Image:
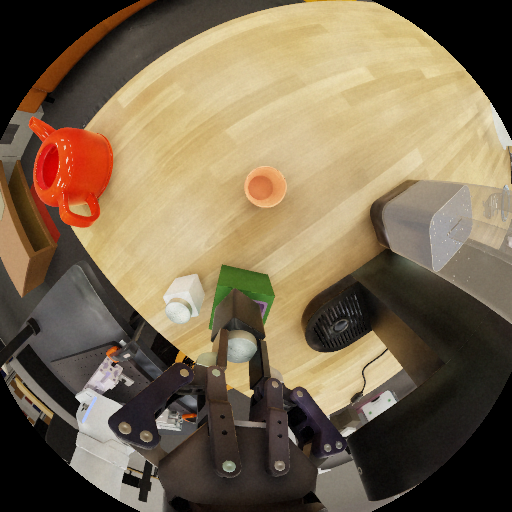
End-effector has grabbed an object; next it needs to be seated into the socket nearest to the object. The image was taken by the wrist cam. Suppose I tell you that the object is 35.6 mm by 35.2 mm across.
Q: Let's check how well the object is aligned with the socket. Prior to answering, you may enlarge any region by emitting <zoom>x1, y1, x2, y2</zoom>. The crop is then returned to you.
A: <zoom>170, 240, 310, 380</zoom>
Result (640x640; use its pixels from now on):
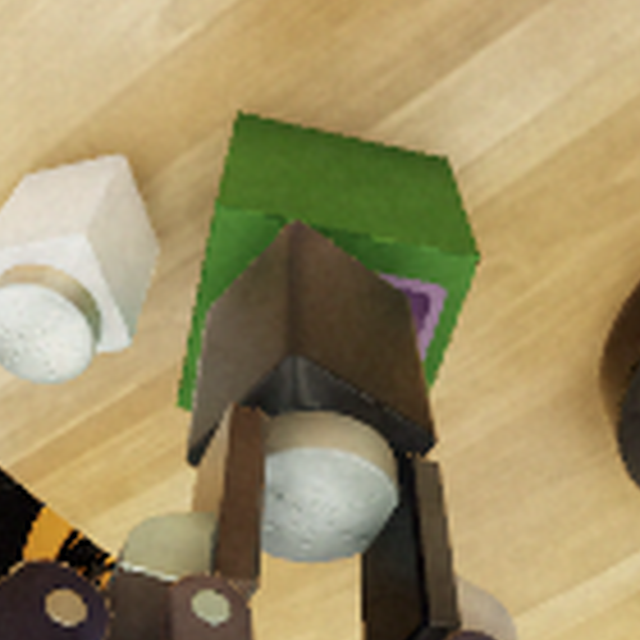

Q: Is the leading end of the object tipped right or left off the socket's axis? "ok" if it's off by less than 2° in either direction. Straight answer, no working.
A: ok

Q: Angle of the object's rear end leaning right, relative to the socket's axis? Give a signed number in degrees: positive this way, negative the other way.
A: +1.0

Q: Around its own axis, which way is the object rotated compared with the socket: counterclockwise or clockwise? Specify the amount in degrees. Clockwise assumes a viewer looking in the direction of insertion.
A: 26.2° clockwise

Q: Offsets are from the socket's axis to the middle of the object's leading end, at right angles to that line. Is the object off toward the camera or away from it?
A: toward

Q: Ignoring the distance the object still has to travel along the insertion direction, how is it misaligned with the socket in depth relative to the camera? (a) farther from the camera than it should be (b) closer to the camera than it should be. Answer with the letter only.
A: b

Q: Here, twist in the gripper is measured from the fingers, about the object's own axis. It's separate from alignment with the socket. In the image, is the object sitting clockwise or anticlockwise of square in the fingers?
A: clockwise

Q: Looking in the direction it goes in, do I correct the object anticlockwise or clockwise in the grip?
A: anticlockwise

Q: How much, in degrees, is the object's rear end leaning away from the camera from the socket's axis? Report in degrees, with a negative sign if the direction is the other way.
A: +0.3
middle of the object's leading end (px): [307, 306]
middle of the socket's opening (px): [333, 345]
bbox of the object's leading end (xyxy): [201, 212, 413, 387]
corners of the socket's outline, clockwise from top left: [268, 262], [434, 294], [390, 417], [238, 390]
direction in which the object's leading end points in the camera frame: [-0.09, -0.33, 0.94]
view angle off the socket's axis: 36.4°
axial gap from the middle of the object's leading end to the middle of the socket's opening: 0.51 cm
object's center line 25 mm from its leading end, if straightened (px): [306, 371]
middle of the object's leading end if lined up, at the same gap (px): [333, 357]
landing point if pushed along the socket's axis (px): [307, 294]
